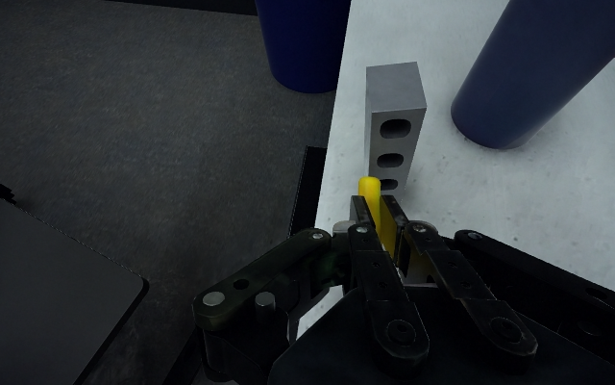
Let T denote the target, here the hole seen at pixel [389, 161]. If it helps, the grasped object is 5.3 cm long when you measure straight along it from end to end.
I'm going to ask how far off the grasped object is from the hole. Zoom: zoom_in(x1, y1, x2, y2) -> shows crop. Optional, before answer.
zoom_in(310, 110, 430, 230)
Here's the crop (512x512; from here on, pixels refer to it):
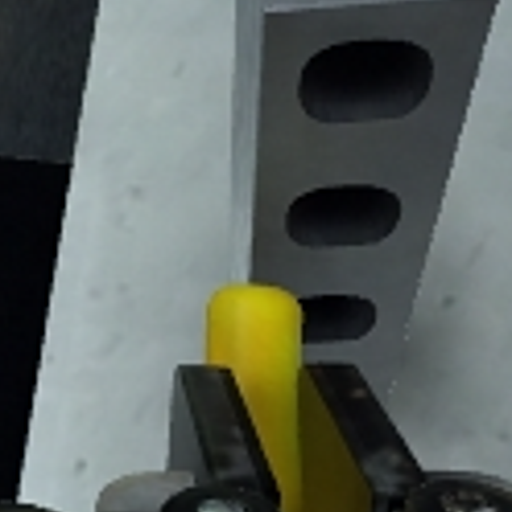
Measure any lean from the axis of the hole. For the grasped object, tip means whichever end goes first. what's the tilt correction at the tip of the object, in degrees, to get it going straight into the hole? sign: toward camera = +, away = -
-12°
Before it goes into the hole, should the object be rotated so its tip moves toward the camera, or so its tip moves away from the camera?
It should be rotated so its tip moves away from the camera.
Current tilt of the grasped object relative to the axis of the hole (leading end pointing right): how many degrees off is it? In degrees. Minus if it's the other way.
+6
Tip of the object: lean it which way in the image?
Left
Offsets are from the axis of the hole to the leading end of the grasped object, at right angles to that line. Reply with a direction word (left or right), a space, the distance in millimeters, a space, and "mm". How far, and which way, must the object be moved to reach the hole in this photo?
right 12.3 mm
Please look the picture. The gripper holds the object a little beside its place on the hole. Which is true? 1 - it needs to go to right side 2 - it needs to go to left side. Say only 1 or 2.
1
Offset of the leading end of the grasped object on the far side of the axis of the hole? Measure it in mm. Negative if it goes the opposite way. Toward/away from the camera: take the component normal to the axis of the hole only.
+5.9
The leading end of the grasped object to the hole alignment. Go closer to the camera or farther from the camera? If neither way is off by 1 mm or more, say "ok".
Closer
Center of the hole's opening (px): (342, 218)
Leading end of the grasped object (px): (254, 292)
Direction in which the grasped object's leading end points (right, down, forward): [0.06, -0.96, 0.27]
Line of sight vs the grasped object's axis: 71 degrees
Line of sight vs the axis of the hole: 57 degrees
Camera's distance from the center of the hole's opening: 17.9 cm
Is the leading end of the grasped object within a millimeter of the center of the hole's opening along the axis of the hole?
No
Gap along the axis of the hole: 6.0 mm
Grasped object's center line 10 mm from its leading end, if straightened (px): (260, 357)
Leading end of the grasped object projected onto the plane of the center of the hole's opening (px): (250, 254)
